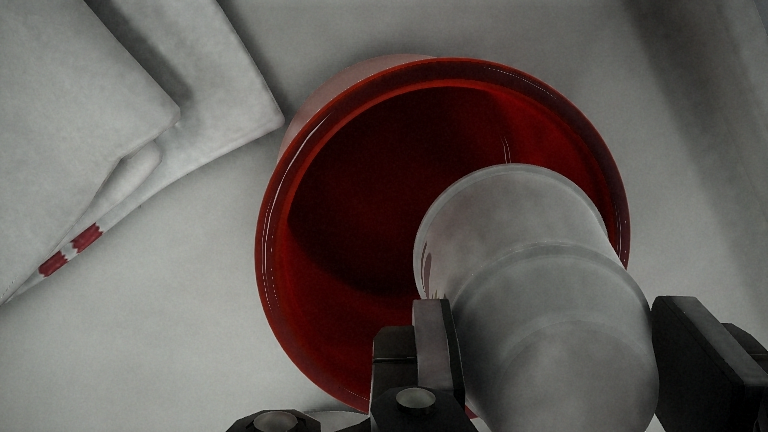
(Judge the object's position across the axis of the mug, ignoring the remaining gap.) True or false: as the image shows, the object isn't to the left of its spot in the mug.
True
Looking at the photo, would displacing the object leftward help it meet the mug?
Yes
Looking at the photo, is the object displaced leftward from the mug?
No
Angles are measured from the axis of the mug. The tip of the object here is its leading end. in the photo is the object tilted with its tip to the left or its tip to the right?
right
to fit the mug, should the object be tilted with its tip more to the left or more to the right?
left
